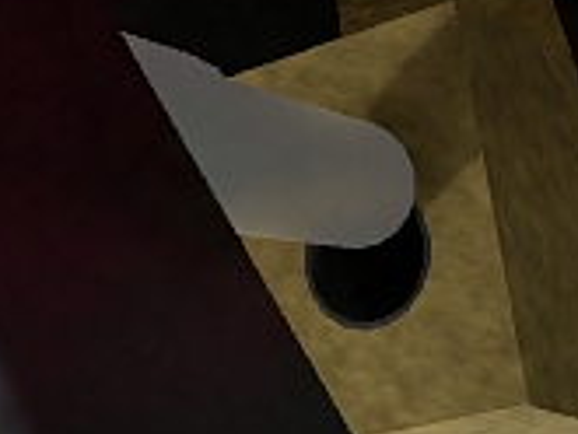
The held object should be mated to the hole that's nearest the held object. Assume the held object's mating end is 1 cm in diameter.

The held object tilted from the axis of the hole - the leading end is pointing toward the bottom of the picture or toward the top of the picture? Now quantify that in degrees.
4° up
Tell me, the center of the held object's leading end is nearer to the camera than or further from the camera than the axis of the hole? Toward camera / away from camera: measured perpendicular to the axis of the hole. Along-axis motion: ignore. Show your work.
Leading end at [358, 184], hole at [365, 254]
Gap along the axis ≈ 1.2 mm
Pushed straight in, it lands at [366, 188]
Its miss has a component of 20.6 px further from the camera
Scale that way ≈ 10.72 px/mm
Offset = 20.6 / 10.72 = 1.9 mm
Answer: Further
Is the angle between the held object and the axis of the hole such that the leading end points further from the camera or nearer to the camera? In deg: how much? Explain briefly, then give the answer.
Leading end at [358, 184]
30 mm back along its center line: [210, 154]
If it were straight, that would be at [127, 92]
The difference has a component of 88.2 px nearer to the camera
At about 11.48 px/mm, that's 88.2 / 11.48 = 7.7 mm
Its back end leans asin(7.7 / 30) = 15° that way, so its leading end points further from the camera
Answer: 15° further
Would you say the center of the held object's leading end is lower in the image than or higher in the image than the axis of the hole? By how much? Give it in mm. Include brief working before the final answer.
Leading end at [358, 184], hole at [365, 254]
Gap along the axis ≈ 1.2 mm
Pushed straight in, it lands at [366, 188]
Its miss has a component of 62.8 px toward the top of the picture
Scale that way ≈ 12.66 px/mm
Offset = 62.8 / 12.66 = 5.0 mm
Answer: 5.0 mm higher
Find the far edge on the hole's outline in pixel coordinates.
[313, 234]
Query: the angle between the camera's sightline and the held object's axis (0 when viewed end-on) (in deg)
19
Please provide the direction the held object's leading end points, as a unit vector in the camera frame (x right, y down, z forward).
[0.45, 0.25, 0.86]
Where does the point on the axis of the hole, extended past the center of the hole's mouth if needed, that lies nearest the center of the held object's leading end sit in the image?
[358, 252]
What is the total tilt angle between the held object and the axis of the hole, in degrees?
15
